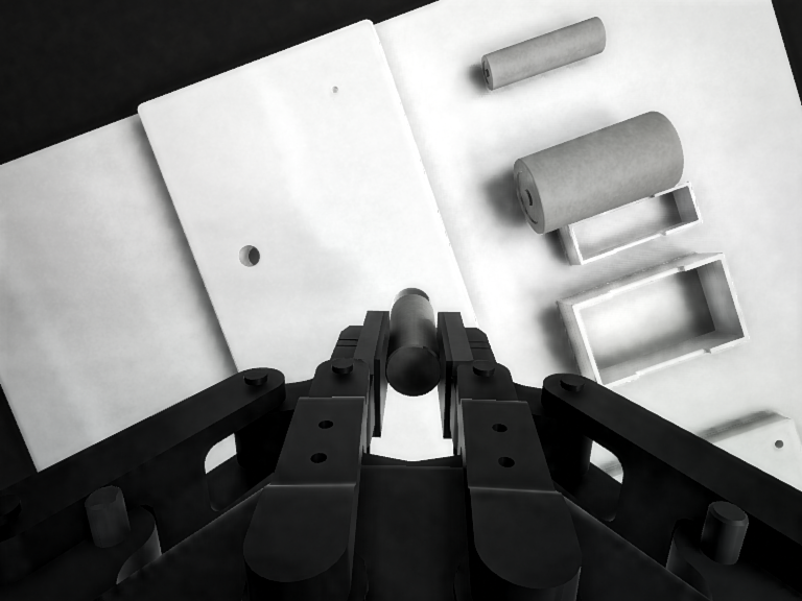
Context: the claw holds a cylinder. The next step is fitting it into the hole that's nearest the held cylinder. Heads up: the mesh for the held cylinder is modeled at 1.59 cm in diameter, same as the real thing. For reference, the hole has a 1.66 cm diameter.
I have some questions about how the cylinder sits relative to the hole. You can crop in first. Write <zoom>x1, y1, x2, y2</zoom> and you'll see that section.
<zoom>340, 250, 470, 380</zoom>
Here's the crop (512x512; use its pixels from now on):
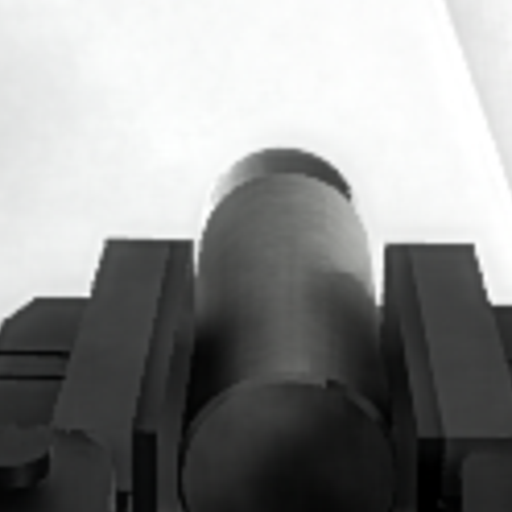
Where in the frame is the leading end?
(284, 253)
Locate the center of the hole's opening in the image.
(281, 225)
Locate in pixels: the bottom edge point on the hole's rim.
(281, 302)
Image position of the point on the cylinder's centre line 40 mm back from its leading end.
(288, 426)
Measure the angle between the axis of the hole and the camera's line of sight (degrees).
5 degrees
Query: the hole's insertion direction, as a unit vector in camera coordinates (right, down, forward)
[0.01, -0.08, 1.00]
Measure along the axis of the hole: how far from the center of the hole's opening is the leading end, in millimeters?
Hard to tell when looking along the axis: probably 24 to 47 mm. A side view would settle it.
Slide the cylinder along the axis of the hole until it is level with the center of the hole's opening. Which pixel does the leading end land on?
(280, 223)
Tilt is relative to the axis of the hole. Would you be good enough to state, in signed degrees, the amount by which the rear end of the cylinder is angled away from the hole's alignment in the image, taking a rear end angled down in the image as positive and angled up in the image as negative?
+13°
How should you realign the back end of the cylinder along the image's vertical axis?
Tilt it up
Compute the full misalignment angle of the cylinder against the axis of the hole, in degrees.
13 degrees
